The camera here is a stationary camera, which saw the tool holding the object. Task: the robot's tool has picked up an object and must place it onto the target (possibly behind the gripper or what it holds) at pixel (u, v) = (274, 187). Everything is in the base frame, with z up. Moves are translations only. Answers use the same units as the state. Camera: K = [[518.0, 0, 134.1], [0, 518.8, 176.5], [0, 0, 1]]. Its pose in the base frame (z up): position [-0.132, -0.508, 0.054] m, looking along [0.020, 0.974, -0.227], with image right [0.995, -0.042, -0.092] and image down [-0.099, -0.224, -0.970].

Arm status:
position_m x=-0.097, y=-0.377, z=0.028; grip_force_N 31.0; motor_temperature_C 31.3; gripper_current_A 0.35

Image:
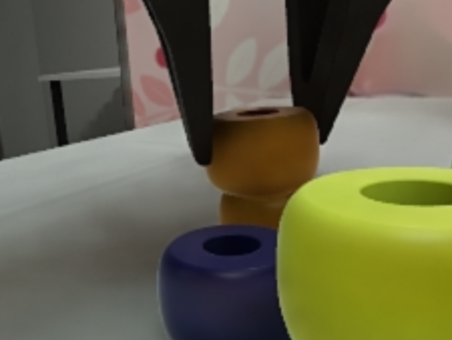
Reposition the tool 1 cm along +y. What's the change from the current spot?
x=0.000, y=0.010, z=0.000
